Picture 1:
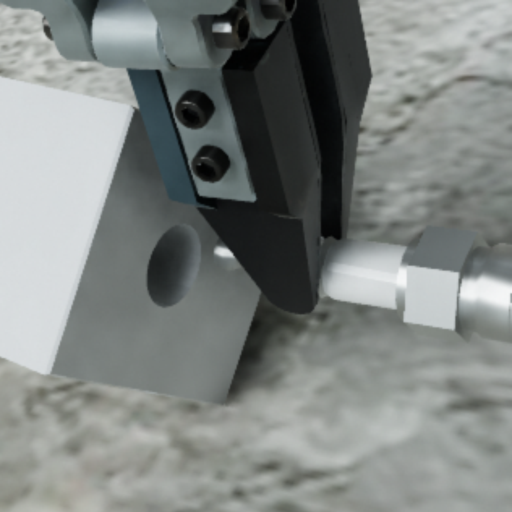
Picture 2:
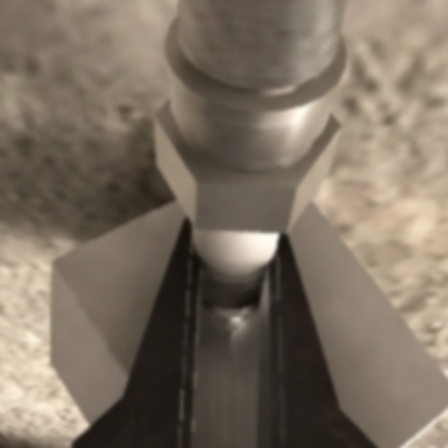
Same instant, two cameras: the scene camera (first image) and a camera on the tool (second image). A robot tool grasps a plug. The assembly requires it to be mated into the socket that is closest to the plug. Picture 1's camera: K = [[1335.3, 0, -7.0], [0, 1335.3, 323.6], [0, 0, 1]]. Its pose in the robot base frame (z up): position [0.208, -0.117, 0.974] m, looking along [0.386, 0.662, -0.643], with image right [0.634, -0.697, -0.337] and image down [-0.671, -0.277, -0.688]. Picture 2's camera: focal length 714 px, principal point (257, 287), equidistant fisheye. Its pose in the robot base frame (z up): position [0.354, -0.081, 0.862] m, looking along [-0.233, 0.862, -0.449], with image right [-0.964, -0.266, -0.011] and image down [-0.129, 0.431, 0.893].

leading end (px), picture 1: (220, 251)
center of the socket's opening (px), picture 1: (174, 265)
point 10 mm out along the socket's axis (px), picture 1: (220, 280)
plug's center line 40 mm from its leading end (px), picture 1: (447, 284)
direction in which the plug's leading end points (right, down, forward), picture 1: [-0.81, -0.16, 0.56]
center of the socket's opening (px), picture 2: (277, 349)
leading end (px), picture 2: (227, 315)
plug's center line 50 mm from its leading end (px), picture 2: (253, 76)
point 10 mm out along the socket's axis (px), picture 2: (297, 324)
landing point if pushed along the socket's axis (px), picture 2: (222, 322)
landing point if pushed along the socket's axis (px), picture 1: (207, 247)
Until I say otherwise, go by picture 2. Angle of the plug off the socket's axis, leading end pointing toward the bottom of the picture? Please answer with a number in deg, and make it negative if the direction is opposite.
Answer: 1
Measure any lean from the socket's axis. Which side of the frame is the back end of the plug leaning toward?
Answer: Left
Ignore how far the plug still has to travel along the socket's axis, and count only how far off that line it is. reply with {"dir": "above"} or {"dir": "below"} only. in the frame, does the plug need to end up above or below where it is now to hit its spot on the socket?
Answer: {"dir": "below"}
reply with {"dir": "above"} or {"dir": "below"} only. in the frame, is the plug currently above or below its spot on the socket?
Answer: {"dir": "above"}
